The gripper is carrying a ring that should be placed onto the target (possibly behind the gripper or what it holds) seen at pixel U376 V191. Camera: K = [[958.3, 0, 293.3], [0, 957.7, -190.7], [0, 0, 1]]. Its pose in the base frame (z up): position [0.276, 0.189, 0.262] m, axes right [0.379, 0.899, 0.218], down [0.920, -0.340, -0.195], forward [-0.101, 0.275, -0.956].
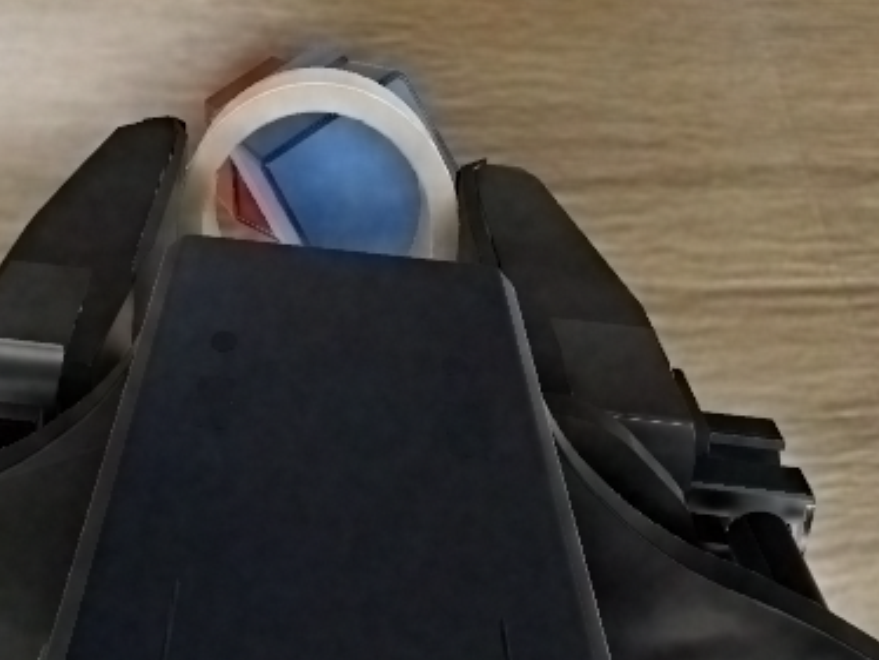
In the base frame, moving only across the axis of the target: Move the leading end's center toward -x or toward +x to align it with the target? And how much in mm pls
+x, 4.9 mm

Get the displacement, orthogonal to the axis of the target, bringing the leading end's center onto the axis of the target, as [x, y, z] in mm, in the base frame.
[4.9, 10.6, 0.0]

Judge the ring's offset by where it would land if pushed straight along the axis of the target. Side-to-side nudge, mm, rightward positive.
11.6 mm

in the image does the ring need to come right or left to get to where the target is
right

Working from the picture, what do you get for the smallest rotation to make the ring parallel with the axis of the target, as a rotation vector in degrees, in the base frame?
[-15, 1, 0]

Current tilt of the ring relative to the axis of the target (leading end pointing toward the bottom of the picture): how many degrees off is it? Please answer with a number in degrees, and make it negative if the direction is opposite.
-5

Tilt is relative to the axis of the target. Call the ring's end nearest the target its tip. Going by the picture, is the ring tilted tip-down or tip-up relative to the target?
tip-up

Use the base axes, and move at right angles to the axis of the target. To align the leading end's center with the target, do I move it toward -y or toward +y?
+y
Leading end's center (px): [317, 199]
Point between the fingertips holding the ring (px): [316, 215]
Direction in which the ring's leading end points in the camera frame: [0.03, 0.12, 0.99]
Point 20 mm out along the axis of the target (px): [417, 217]
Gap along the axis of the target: 6.3 mm
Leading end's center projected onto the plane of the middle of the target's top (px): [308, 191]
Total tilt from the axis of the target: 15°
